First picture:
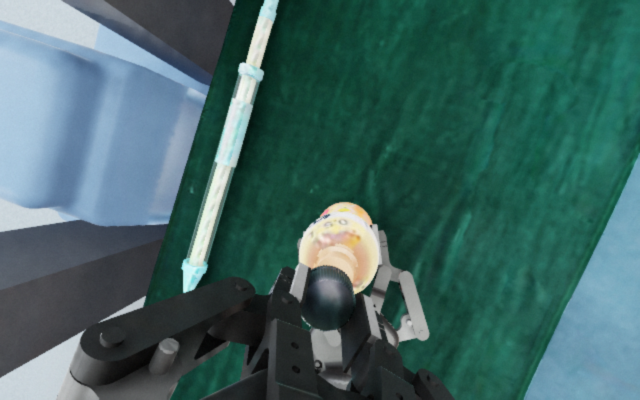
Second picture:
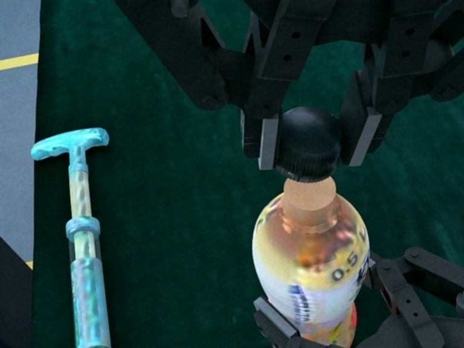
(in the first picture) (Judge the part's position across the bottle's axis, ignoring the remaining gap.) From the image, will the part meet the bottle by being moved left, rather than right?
No
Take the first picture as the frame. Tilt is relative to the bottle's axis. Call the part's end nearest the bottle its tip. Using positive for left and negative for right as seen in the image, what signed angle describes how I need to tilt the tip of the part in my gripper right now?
-8°
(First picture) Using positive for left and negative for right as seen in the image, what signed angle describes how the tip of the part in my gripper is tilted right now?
8°
